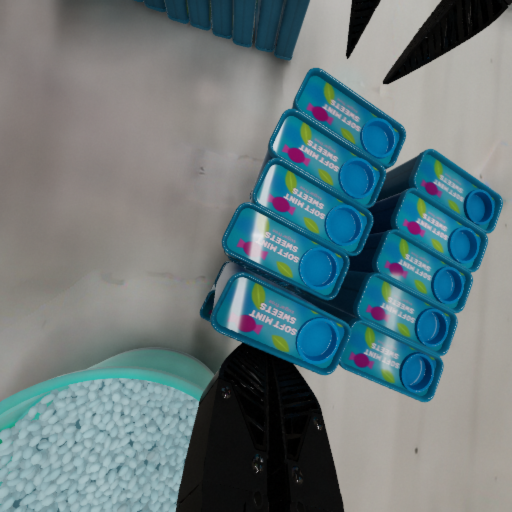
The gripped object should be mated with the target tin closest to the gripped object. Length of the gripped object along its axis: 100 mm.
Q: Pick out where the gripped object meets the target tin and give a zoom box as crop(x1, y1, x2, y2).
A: crop(200, 230, 330, 360)
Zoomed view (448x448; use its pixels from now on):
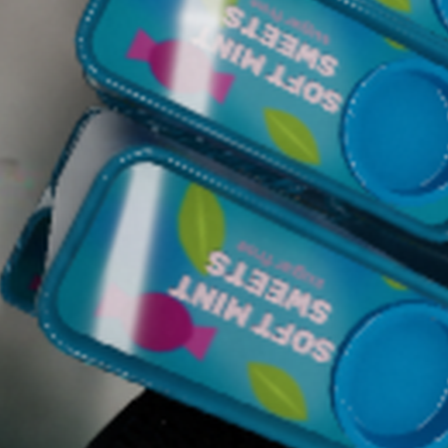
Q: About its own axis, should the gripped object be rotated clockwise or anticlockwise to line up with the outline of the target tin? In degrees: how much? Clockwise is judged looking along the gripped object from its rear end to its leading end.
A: anticlockwise, 1.3°
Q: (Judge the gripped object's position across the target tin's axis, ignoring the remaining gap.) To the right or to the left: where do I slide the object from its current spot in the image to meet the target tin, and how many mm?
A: To the left, 2.5 mm
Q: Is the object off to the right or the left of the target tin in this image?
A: The right
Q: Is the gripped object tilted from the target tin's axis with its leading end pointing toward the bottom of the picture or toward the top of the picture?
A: up
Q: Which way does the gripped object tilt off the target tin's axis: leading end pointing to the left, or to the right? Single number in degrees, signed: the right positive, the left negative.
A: -2.6
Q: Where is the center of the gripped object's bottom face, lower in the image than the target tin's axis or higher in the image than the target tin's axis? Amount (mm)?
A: higher, 0.1 mm
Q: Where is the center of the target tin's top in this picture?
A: [176, 200]
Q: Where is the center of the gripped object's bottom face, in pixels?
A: [188, 205]
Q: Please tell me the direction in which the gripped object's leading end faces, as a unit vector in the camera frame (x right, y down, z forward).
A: [-0.19, -0.03, 0.98]
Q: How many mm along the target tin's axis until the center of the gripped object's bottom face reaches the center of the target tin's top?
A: Unclear from nearly end-on: probably 0 to 22 mm. A side view would settle it.
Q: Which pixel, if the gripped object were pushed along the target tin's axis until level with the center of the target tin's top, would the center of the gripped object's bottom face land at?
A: [184, 200]
